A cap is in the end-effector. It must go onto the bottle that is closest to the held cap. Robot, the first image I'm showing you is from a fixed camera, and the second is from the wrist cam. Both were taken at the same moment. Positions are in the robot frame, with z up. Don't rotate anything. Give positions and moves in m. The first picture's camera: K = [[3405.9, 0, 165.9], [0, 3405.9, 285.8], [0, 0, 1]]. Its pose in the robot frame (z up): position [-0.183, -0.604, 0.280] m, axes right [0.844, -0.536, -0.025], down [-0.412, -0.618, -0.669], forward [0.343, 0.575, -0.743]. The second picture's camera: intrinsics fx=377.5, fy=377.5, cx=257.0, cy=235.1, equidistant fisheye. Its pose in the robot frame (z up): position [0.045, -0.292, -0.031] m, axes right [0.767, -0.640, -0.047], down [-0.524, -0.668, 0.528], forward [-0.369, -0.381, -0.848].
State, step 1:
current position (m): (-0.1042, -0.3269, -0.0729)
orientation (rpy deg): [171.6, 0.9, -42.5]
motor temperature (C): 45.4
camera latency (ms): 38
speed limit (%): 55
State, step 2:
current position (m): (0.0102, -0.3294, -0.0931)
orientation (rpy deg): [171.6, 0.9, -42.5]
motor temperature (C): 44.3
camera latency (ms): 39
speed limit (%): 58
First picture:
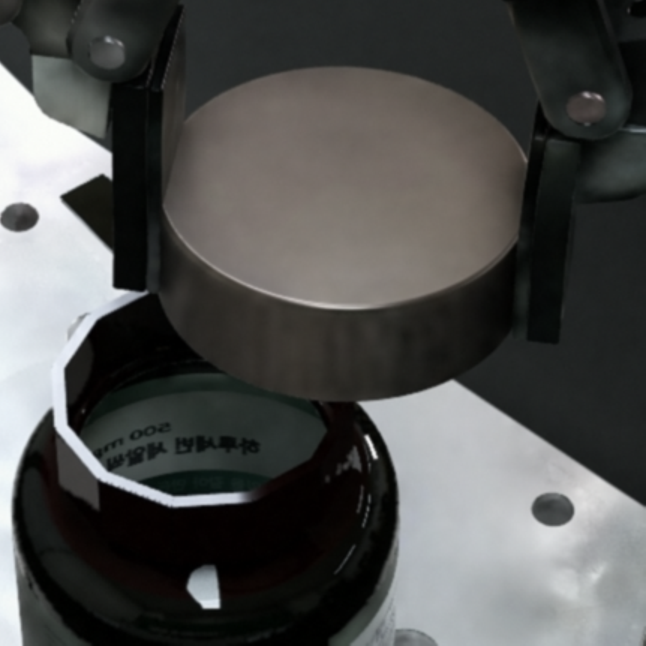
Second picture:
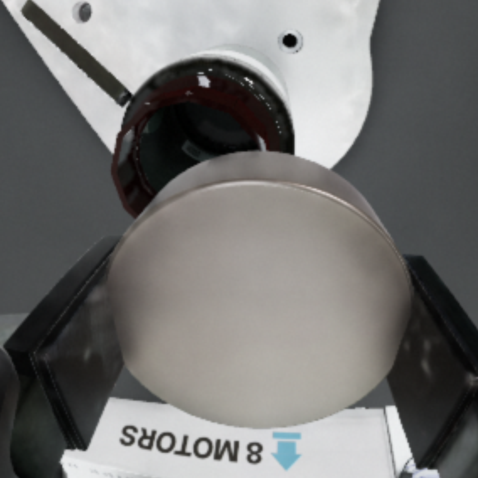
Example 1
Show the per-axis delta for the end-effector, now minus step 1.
(0.1144, -0.0025, -0.0202)
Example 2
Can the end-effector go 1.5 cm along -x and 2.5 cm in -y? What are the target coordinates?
(-0.0048, -0.3544, -0.0931)
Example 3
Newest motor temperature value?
44.3 C
